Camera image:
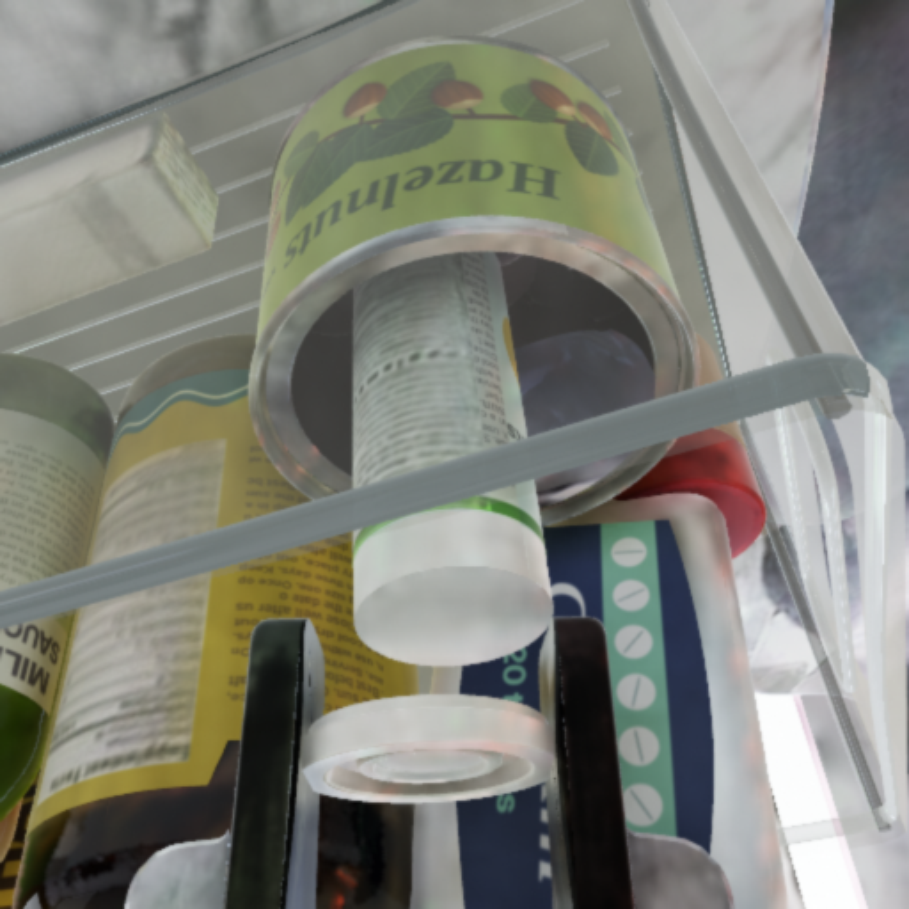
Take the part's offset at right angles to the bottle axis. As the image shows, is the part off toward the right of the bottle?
No

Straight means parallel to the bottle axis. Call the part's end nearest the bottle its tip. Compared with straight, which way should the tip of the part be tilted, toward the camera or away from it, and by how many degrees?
Away from the camera, 8°

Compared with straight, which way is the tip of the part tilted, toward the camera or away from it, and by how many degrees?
Toward the camera, 8°

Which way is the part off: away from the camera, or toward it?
toward
